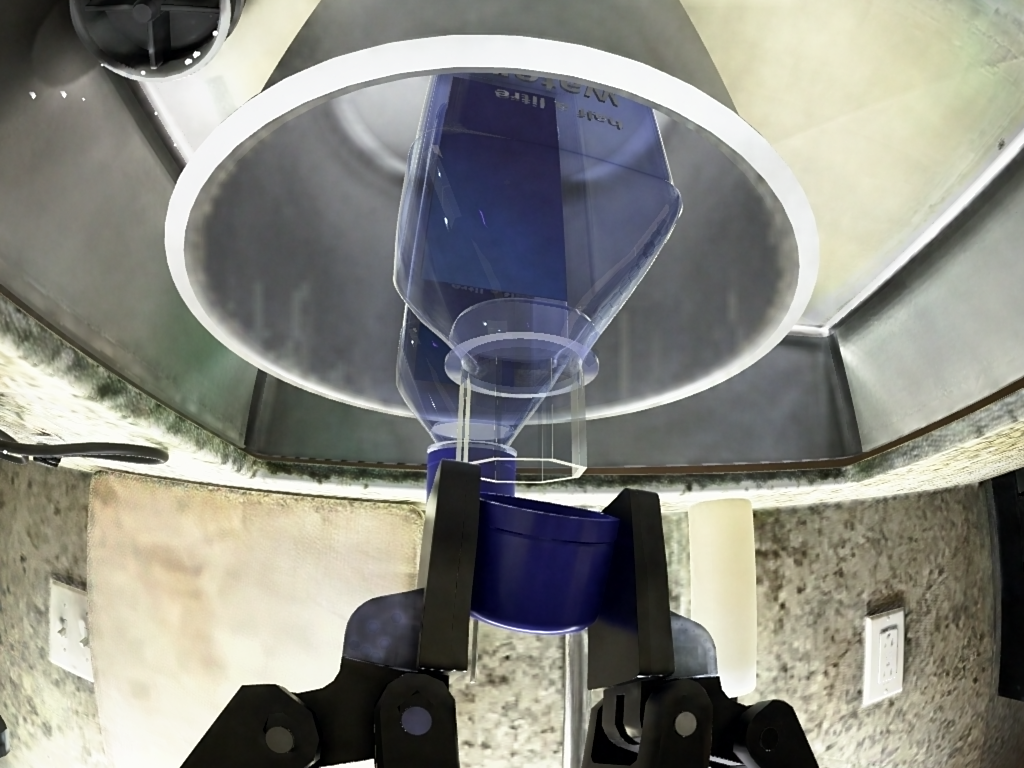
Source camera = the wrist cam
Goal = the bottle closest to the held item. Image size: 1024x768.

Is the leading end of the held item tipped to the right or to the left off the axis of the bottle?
Right
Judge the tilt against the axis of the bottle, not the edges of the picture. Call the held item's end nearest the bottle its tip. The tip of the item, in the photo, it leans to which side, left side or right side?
right
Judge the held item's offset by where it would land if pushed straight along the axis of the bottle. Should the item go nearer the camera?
Yes
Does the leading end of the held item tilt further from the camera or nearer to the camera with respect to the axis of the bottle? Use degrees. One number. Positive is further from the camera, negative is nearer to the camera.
-12
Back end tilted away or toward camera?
away
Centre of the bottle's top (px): (520, 472)
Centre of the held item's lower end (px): (541, 505)
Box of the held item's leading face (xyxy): [463, 491, 619, 520]
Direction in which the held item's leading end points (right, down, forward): [0.18, -0.97, 0.16]
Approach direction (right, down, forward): [0.02, -0.93, 0.36]
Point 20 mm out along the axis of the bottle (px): (519, 575)
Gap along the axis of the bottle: 6.2 mm
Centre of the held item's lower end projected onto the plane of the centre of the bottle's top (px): (541, 475)
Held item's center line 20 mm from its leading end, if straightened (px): (540, 605)
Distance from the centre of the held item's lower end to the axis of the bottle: 5.5 mm
